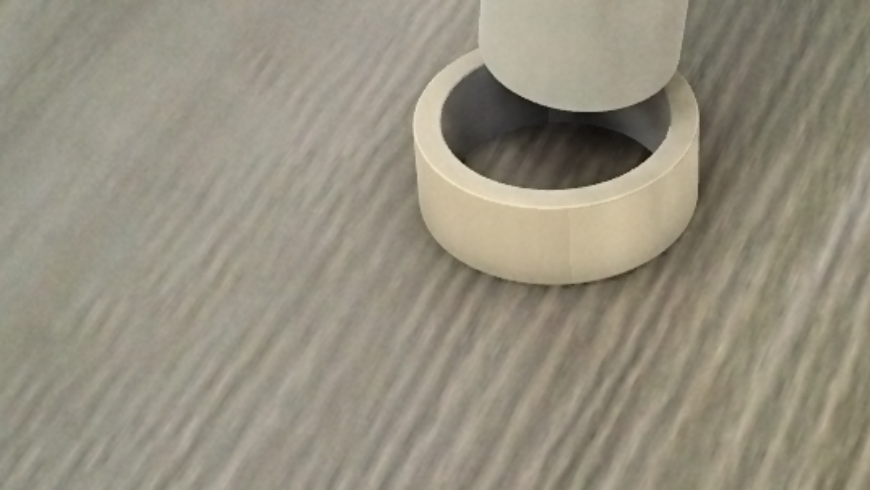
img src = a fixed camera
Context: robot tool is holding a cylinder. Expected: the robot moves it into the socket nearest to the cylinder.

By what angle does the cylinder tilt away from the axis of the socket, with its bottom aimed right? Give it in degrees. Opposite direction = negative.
-6

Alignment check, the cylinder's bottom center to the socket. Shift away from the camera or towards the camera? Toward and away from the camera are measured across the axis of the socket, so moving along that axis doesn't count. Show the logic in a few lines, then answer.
Bottom at (578, 45), socket at (555, 114)
Gap along the axis ≈ 5.4 mm
Pushed straight in, it lands at (579, 75)
Its miss has a component of 38.1 px away from the camera
Scale that way ≈ 4.27 px/mm
Offset = 38.1 / 4.27 = 8.9 mm
Answer: Towards

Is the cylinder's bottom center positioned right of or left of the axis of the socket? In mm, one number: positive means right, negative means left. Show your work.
Bottom at (578, 45), socket at (555, 114)
Gap along the axis ≈ 5.4 mm
Pushed straight in, it lands at (579, 75)
Its miss has a component of 25.8 px right
Scale that way ≈ 6.96 px/mm
Offset = 25.8 / 6.96 = 3.7 mm
Answer: 3.7

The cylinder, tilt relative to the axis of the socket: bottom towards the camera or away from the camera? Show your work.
If it were straight, the cylinder would be seen about 54° from end-on
It's seen about 50° from end-on
Its rear end leans 54 - 50 = 4° towards the camera, so its bottom points away from the camera
Answer: Away
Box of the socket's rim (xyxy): [441, 46, 670, 188]
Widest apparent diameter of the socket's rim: 229 px
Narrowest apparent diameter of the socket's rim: 142 px
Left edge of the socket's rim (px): (439, 119)
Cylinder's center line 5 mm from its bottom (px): (582, 18)
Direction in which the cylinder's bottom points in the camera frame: [-0.04, 0.67, 0.74]
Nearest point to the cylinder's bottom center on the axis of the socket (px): (554, 84)
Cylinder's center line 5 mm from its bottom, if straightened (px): (578, 17)
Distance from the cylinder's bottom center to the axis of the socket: 9.7 mm
